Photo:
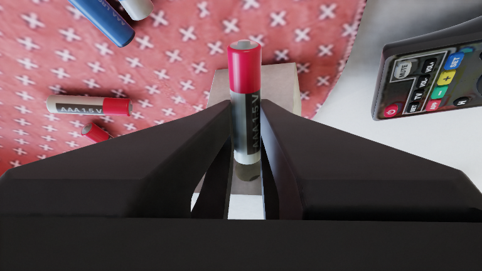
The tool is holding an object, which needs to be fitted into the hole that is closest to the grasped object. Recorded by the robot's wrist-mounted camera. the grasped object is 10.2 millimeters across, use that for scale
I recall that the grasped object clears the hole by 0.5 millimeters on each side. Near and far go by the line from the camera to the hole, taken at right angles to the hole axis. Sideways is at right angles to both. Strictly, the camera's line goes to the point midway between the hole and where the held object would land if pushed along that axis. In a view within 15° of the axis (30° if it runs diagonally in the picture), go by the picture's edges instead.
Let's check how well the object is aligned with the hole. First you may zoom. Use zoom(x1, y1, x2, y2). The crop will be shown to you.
zoom(170, 70, 310, 210)
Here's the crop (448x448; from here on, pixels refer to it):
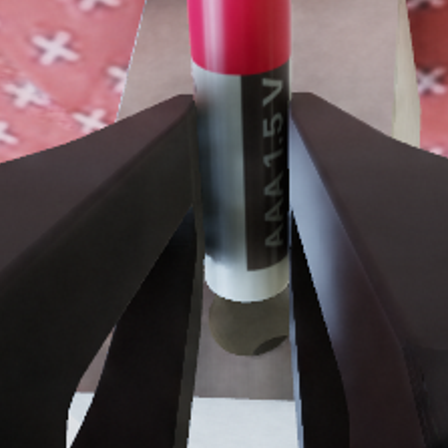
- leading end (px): x=248, y=277
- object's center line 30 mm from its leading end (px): x=240, y=48
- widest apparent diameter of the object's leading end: 85 px
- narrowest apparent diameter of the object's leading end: 54 px
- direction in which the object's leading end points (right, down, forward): [0.04, 0.82, 0.58]
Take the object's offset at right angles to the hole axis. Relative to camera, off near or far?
Far
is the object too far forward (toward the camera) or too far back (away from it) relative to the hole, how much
too far back, 2.1 mm
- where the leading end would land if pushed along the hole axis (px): x=256, y=294
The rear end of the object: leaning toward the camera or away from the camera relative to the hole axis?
away
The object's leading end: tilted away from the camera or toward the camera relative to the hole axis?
toward
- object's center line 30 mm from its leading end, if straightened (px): x=172, y=127
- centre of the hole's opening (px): x=252, y=313
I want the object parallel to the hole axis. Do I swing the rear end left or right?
left
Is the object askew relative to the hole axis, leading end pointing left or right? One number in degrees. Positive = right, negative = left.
-19
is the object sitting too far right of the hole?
yes
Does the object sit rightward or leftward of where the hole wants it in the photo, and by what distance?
Rightward, 1.6 mm
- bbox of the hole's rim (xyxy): [208, 273, 297, 356]
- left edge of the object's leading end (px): x=207, y=286
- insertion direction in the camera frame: [0.26, 0.53, 0.81]
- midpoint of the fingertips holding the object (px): x=246, y=146
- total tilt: 25°
